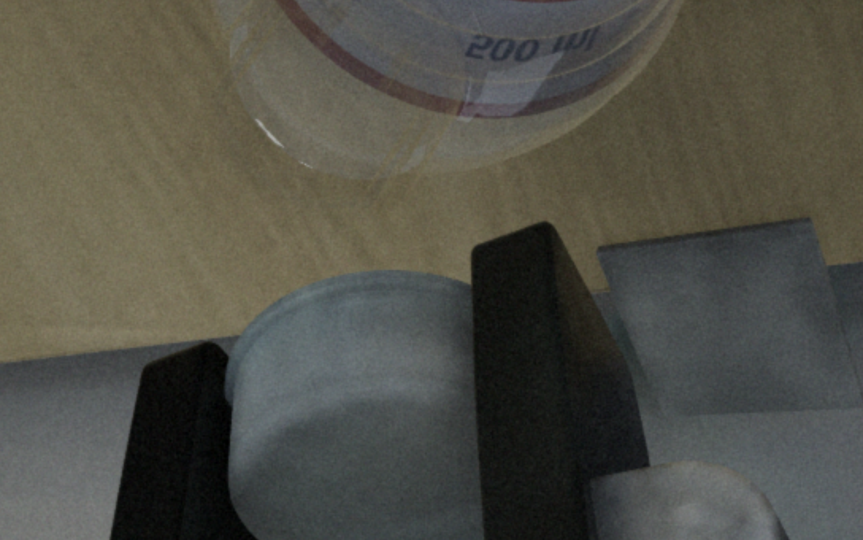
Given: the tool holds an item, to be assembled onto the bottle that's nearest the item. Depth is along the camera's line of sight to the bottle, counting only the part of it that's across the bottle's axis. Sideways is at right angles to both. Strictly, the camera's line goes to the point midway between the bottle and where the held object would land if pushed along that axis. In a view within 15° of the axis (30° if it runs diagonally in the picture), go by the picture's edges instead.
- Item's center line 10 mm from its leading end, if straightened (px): (350, 470)
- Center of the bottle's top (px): (308, 128)
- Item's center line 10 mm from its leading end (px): (389, 476)
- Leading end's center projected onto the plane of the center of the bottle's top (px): (476, 206)
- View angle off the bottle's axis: 41°
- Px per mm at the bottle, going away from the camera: 7.3
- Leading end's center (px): (389, 388)
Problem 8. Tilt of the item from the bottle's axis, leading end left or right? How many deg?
18° left
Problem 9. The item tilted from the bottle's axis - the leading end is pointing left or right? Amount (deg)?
18° left
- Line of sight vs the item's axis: 47°
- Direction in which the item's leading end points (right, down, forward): [-0.01, -0.69, 0.72]
